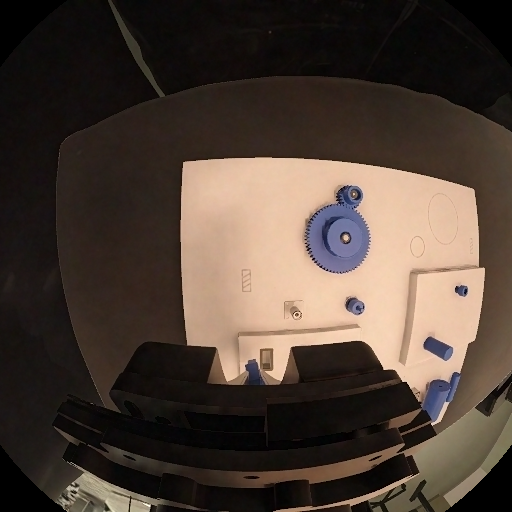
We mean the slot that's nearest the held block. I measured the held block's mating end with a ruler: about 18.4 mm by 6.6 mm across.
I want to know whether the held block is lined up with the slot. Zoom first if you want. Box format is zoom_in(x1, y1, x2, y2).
zoom_in(200, 320, 300, 420)
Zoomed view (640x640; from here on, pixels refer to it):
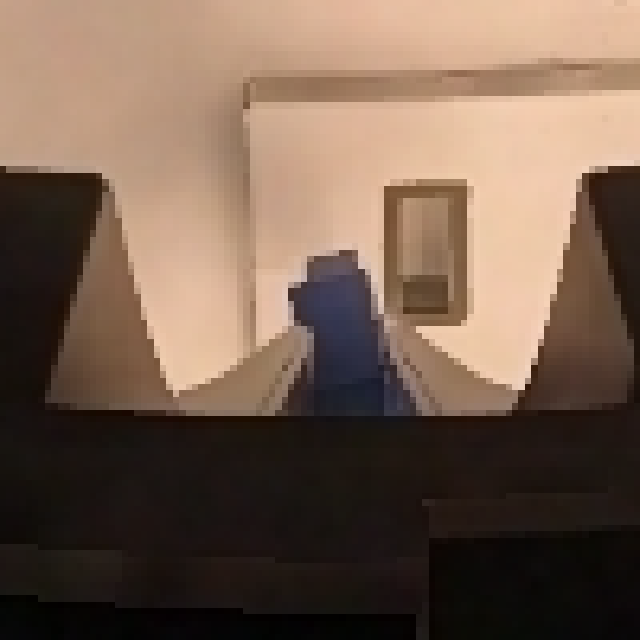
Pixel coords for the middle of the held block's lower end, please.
[348, 315]
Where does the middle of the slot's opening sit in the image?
[426, 256]
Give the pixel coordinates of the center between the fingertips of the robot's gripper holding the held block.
[344, 355]
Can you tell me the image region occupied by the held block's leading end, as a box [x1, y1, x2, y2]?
[304, 246, 392, 380]
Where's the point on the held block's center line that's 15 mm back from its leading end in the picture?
[350, 372]
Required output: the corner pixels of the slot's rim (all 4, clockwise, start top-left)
[399, 198], [452, 196], [452, 311], [400, 313]
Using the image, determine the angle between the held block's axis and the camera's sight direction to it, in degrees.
27
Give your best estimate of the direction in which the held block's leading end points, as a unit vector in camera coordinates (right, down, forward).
[-0.02, 0.04, 1.00]
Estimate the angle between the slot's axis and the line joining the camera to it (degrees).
29
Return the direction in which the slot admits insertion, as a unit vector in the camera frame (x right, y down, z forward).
[-0.01, -0.03, 1.00]
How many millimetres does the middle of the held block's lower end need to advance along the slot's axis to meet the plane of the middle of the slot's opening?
26.3 mm
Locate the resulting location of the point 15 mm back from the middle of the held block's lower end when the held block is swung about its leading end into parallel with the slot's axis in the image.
[349, 379]
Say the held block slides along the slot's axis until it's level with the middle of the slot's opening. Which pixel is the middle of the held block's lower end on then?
[347, 222]
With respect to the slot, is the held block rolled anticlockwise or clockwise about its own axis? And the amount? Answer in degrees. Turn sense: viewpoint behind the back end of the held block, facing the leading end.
13° anticlockwise
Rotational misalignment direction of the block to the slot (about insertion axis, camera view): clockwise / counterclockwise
counterclockwise
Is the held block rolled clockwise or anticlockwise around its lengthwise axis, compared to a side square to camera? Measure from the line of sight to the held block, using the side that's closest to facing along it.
Anticlockwise
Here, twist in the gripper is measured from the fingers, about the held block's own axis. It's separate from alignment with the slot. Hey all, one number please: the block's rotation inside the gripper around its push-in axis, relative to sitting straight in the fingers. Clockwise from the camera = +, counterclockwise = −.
-14°
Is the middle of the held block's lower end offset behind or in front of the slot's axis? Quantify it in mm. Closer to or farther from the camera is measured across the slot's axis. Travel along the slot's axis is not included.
6.6 mm in front
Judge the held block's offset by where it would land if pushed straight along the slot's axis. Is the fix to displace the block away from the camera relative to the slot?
Yes
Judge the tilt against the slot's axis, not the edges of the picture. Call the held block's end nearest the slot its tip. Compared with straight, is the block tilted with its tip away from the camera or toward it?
It's tilted with its tip away from the camera.
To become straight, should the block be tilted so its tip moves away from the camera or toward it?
It should be tilted so its tip moves toward the camera.
